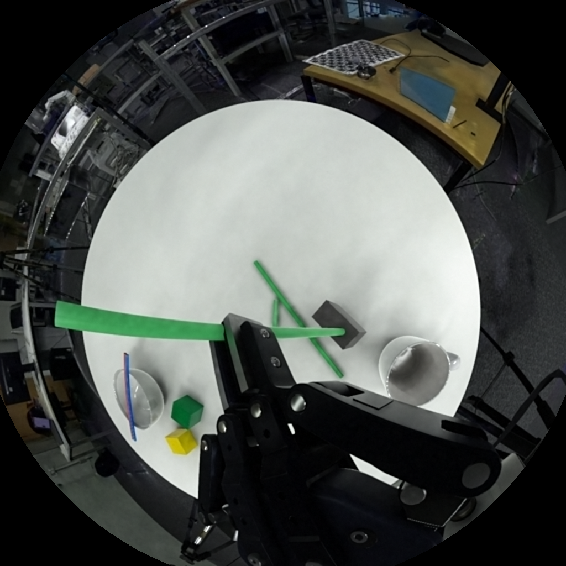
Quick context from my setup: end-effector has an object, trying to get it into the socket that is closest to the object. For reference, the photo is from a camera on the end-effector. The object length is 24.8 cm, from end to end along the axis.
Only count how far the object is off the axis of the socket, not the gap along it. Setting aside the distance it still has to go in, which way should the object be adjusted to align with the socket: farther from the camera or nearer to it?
Farther
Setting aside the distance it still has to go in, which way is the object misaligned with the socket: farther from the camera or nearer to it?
Nearer
